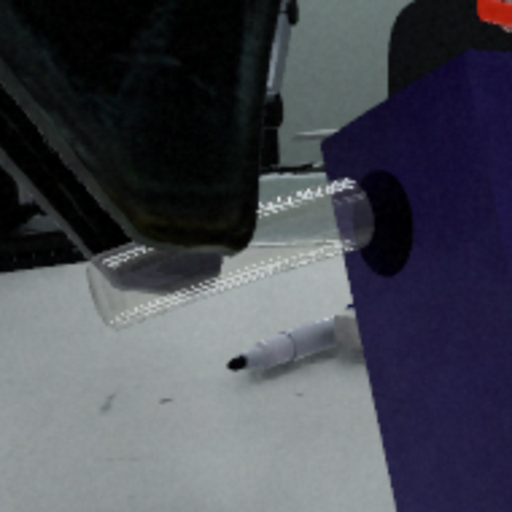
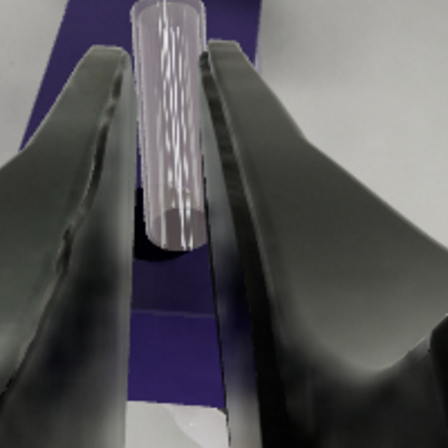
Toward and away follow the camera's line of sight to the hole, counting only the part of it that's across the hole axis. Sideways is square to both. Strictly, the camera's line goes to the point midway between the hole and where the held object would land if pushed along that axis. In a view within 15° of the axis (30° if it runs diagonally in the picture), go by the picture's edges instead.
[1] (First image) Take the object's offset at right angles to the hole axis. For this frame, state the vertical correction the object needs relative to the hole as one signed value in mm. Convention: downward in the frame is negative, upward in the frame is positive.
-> -2 mm
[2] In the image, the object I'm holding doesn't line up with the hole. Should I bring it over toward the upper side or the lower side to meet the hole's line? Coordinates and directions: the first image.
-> lower
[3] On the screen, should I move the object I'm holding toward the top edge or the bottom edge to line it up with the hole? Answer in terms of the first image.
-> bottom
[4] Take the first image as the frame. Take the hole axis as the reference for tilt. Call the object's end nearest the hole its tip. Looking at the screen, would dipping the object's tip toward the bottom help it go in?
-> Yes
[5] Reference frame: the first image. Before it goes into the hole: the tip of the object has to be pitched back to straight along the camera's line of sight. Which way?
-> Toward the lens
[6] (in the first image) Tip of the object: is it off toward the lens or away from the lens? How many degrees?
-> Away from the lens, 3°
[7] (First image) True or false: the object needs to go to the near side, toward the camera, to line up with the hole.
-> True
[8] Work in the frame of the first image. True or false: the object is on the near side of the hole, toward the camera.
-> False
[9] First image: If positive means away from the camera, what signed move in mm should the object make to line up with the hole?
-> -4 mm
